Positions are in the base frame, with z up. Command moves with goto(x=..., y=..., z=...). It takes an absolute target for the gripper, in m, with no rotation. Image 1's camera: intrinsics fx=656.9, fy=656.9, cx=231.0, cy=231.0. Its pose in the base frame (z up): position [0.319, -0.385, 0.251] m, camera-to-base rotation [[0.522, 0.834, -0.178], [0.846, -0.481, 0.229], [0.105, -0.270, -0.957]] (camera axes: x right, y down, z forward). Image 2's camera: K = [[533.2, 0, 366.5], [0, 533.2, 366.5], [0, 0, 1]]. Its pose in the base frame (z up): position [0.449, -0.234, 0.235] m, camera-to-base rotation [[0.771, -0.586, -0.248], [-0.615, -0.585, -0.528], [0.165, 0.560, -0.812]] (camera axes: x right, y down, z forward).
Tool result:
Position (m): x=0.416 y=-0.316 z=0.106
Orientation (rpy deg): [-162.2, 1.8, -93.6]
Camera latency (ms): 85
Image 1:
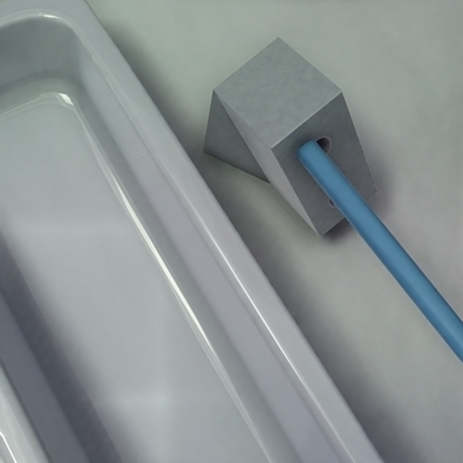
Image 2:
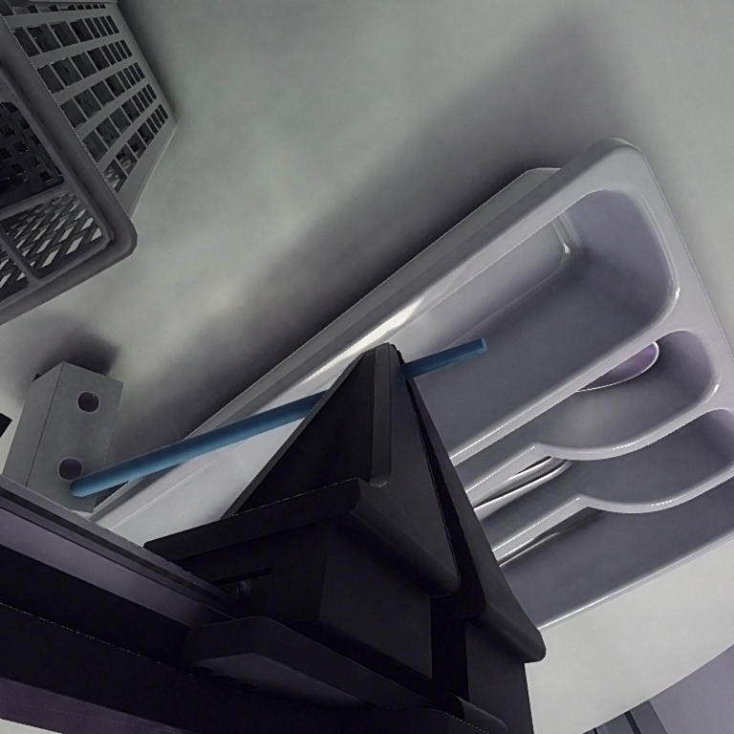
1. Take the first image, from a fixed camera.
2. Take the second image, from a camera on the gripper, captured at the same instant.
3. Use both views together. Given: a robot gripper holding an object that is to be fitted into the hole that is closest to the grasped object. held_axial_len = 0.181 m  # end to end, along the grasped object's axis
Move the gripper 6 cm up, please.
goto(x=0.416, y=-0.316, z=0.166)

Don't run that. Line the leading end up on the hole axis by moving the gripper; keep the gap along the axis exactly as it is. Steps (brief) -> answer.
Now at x=0.416 y=-0.316 z=0.106
Move by x=0.003 y=0.006 z=-0.005
x: 0.416 + 0.003 = 0.419
y: -0.316 + 0.006 = -0.310
z: 0.106 - 0.005 = 0.101
=> goto(x=0.419, y=-0.310, z=0.101)
